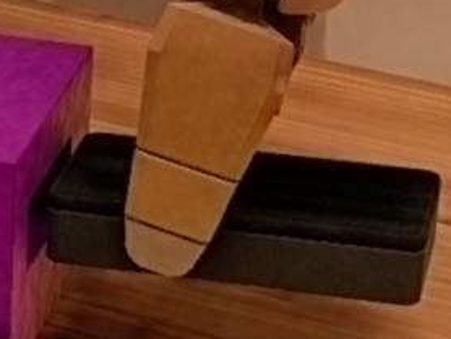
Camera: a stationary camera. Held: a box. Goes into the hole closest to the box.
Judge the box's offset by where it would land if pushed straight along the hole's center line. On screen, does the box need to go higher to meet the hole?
No

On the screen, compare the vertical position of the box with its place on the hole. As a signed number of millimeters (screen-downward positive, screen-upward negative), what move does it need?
+3.7 mm
